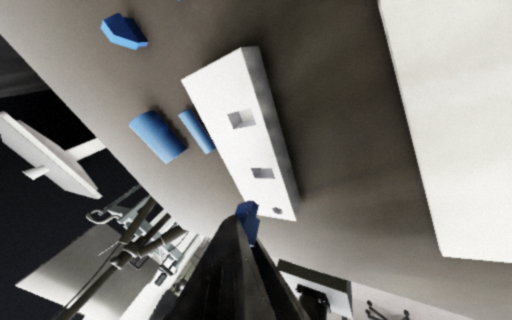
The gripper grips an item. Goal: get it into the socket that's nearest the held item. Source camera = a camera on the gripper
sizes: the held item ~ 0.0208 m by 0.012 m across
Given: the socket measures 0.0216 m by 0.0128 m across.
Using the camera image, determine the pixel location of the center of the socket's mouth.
(262, 173)
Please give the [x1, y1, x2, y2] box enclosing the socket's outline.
[250, 167, 275, 178]
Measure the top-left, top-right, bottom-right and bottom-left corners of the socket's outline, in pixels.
(250, 168), (271, 167), (275, 178), (254, 178)
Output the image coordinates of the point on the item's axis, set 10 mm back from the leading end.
(243, 217)
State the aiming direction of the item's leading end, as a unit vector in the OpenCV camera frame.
[0.22, -0.65, 0.73]
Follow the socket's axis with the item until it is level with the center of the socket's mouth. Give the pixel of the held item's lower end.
(264, 174)
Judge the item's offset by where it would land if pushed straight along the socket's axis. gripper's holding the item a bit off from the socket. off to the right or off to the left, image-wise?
to the right
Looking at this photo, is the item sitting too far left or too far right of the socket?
It's sitting too far right.
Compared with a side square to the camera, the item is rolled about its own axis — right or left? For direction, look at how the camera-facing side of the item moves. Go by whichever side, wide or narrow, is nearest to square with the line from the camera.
right
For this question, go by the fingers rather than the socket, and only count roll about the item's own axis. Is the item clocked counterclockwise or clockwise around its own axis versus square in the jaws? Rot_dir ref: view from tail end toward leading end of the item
counterclockwise
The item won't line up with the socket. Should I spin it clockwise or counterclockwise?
Spin it 21° clockwise.
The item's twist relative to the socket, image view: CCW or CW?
CCW
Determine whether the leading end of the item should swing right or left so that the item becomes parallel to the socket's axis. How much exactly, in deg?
right, 11°
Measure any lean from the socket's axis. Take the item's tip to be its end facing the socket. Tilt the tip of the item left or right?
Right
